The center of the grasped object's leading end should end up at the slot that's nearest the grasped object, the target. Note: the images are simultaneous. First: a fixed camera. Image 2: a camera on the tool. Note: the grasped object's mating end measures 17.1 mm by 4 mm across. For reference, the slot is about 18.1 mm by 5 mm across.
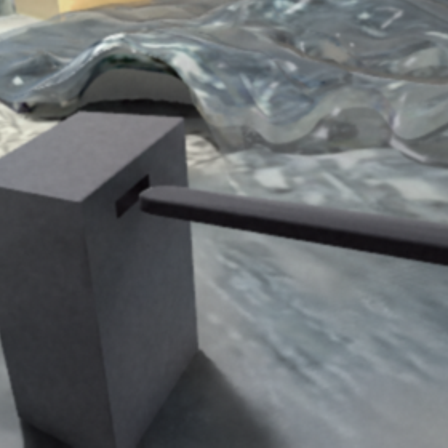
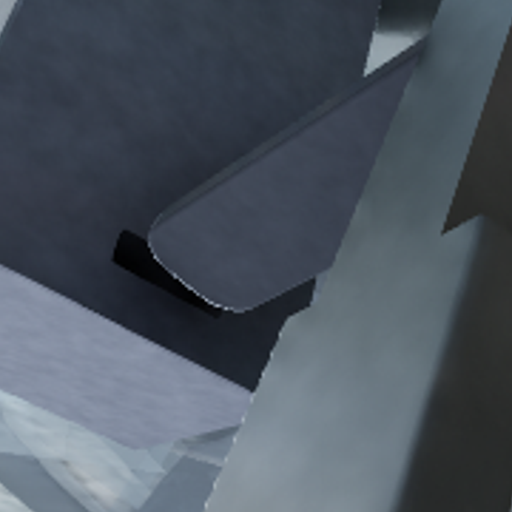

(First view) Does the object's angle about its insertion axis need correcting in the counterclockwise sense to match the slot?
Yes.
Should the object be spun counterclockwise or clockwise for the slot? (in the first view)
Counterclockwise
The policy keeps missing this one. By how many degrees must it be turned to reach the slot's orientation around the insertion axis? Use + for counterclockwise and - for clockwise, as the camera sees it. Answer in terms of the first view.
14°
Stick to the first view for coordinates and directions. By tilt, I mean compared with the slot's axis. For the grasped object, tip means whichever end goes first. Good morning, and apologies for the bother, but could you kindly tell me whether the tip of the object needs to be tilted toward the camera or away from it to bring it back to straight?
Away
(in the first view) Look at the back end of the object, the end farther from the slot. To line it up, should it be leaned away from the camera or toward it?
Toward it
